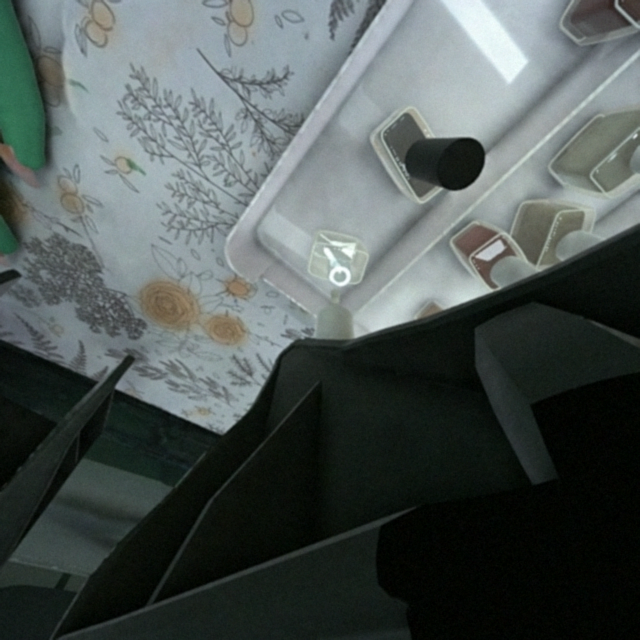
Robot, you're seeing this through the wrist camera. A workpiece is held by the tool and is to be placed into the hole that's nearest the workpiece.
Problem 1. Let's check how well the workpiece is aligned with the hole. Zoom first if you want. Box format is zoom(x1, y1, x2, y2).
zoom(280, 250, 380, 350)
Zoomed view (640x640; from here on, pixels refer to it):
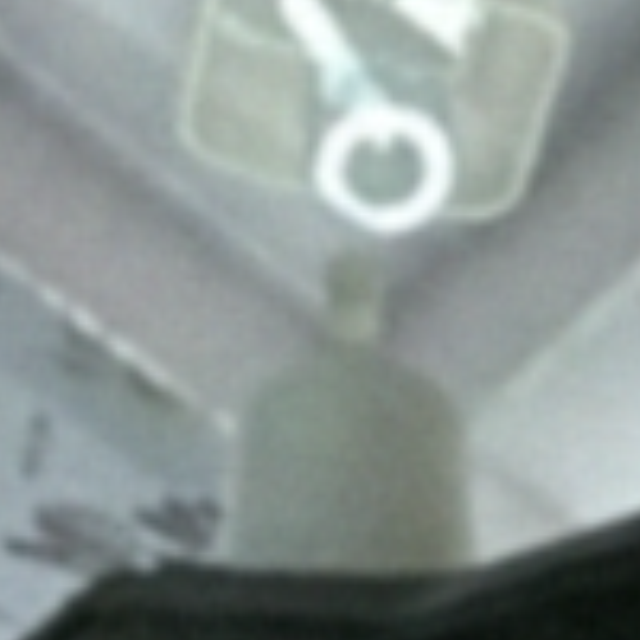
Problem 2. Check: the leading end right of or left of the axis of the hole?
Left
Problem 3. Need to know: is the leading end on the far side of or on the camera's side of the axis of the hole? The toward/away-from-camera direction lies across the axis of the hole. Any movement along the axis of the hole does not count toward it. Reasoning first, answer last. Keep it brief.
Leading end at [355, 256], hole at [383, 170]
Gap along the axis ≈ 3.0 mm
Pushed straight in, it lands at [353, 239]
Its miss has a component of 64.1 px away from the camera
Scale that way ≈ 11.95 px/mm
Offset = 64.1 / 11.95 = 5.4 mm
So: Far side
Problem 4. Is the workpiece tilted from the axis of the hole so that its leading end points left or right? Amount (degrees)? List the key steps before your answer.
Leading end at [355, 256]
30 mm back along its center line: [350, 483]
If it were straight, that would be at [377, 470]
The difference has a component of 28.0 px left
At about 16.13 px/mm, that's 28.0 / 16.13 = 1.7 mm
Its tail end leans asin(1.7 / 30) = 3° that way, so its leading end points right
So: 3 degrees right
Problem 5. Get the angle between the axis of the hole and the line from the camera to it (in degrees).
24
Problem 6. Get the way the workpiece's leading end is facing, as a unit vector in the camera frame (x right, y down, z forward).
[0.06, -0.56, 0.83]
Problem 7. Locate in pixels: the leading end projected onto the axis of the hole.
[386, 186]
